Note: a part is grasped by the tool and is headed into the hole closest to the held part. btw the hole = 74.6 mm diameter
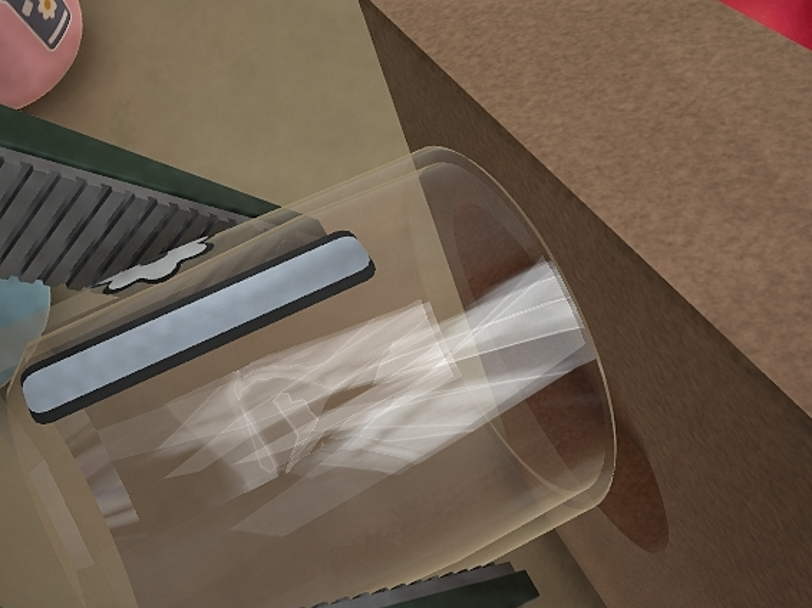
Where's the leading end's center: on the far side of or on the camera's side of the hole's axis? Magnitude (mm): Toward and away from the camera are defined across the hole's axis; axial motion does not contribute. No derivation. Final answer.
camera's side, 11.4 mm
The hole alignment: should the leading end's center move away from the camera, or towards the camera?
away
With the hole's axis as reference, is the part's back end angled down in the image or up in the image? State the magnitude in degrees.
up, 2.8 degrees
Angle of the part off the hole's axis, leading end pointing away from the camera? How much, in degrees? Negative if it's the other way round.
+10.2
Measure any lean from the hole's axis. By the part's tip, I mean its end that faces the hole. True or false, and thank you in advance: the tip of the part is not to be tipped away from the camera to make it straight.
True
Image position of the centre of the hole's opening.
[549, 377]
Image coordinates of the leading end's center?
[498, 330]
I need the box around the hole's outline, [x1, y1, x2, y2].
[453, 202, 668, 553]
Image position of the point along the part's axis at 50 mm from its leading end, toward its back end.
[238, 453]
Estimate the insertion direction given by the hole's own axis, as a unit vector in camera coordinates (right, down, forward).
[0.88, -0.48, 0.06]
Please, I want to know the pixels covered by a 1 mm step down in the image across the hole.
5.3
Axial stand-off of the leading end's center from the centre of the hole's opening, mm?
6.2 mm
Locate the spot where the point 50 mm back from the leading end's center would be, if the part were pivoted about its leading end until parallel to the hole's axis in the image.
[248, 466]
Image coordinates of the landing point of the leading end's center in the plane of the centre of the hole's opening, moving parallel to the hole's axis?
[528, 313]
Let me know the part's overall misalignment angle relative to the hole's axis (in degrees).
10.6 degrees
